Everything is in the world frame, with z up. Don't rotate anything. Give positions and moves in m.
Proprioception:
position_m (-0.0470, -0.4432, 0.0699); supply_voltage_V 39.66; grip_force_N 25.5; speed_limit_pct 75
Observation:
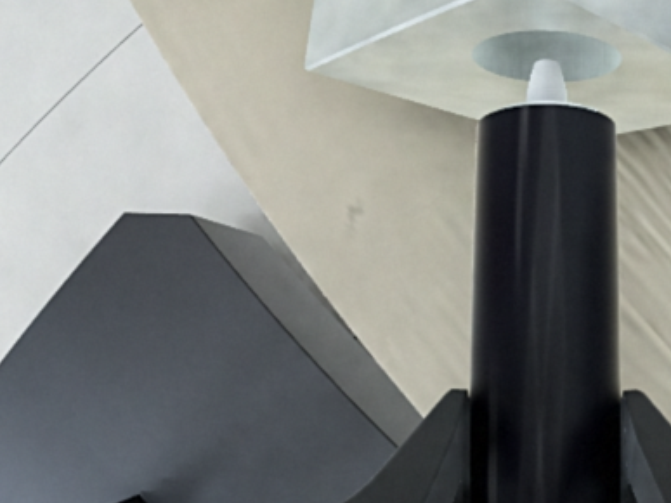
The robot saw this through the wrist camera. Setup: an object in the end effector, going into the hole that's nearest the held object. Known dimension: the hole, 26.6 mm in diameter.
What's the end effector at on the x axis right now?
-0.0470
